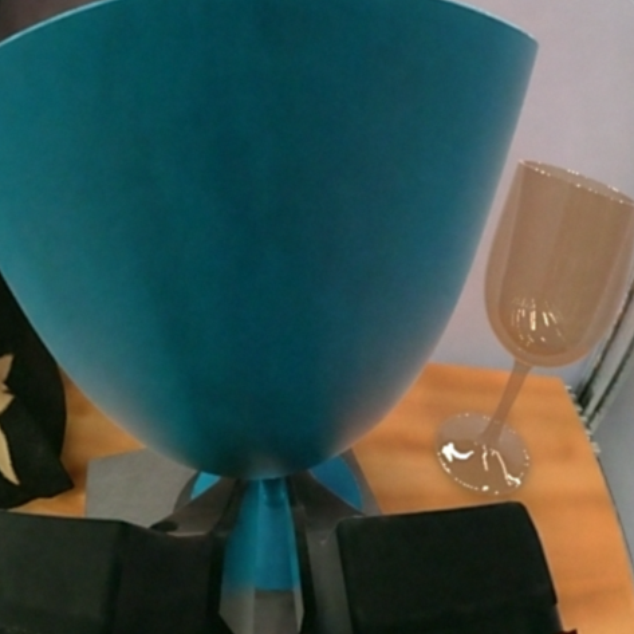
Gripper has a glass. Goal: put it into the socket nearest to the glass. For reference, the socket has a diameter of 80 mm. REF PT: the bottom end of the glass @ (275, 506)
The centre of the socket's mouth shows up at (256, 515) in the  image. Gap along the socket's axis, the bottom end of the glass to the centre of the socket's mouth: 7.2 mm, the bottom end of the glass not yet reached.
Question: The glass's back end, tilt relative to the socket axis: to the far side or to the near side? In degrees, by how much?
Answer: near side, 9 degrees
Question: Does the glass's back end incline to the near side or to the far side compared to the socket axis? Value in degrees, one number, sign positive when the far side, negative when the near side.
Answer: -9
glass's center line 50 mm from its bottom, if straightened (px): (266, 431)
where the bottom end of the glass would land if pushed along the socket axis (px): (276, 514)
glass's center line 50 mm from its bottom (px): (268, 449)
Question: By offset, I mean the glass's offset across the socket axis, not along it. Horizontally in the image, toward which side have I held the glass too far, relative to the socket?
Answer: The right.
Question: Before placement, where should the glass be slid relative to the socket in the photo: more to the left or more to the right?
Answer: It should be slid more to the left.
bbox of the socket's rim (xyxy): [171, 447, 344, 599]
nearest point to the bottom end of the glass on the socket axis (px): (254, 507)
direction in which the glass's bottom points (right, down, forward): [0.02, 0.60, 0.80]
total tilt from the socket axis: 9 degrees
